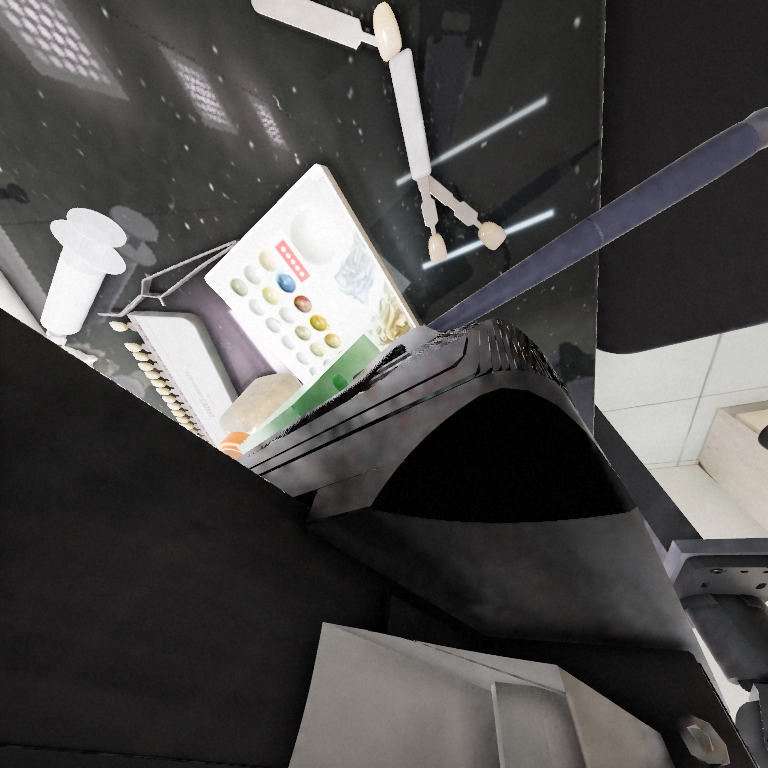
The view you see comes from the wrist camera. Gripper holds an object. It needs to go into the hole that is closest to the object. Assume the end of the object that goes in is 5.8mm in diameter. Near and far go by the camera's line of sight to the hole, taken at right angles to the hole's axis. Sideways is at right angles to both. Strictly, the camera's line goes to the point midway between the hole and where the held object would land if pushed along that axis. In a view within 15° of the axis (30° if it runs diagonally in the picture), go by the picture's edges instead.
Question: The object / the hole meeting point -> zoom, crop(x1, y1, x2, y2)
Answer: crop(290, 320, 390, 420)
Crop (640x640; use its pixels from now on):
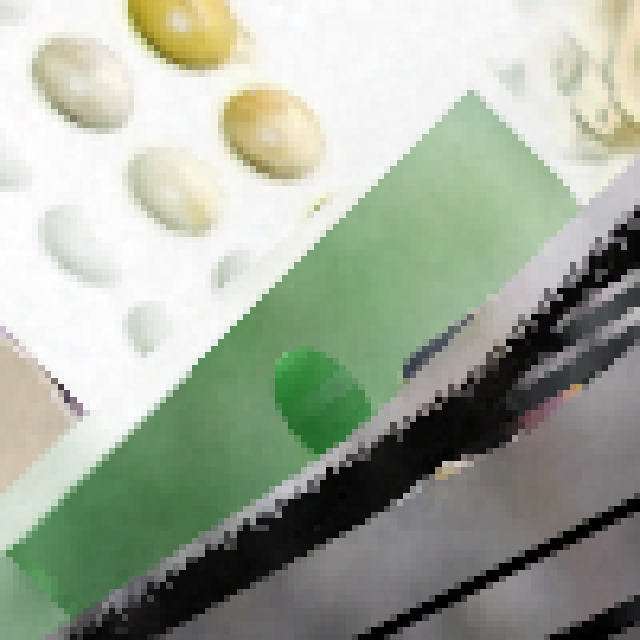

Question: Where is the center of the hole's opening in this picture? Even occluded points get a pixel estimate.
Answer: [326, 406]

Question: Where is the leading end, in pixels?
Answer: [415, 390]

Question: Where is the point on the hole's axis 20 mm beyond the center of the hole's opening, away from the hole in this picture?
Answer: [530, 258]

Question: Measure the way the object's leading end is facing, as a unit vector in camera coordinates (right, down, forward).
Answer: [-0.78, 0.45, 0.44]

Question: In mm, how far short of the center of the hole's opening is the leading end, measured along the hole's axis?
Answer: 4 mm

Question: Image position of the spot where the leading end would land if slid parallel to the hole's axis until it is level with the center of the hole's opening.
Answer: [381, 414]

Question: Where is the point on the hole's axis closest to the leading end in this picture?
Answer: [361, 381]

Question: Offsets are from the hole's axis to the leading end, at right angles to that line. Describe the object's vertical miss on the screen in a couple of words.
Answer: Too far down

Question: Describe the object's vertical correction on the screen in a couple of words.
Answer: Move it up

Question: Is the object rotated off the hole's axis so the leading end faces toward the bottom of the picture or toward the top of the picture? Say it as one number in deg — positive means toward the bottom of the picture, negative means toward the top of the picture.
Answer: -3

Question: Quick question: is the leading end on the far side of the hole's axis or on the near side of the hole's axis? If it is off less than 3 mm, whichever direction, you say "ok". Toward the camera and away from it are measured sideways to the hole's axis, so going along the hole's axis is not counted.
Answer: far side

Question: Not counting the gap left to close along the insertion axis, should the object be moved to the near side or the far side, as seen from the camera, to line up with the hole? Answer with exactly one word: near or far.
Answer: near

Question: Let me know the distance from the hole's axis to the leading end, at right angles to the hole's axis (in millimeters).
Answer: 5 mm
